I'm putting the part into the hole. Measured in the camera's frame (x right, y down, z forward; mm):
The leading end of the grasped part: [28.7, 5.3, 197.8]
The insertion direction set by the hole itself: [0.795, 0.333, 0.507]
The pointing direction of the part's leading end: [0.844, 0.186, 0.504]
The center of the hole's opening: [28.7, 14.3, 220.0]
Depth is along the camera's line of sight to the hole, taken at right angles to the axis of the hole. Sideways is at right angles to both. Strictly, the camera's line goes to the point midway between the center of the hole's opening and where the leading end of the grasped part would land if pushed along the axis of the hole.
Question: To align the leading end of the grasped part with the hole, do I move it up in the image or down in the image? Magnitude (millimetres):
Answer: Down, 8 mm

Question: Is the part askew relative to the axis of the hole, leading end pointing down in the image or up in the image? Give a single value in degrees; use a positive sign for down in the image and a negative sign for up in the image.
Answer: -9

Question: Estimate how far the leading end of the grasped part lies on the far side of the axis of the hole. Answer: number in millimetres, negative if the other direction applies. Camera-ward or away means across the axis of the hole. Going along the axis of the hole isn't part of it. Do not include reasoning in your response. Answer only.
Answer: -17
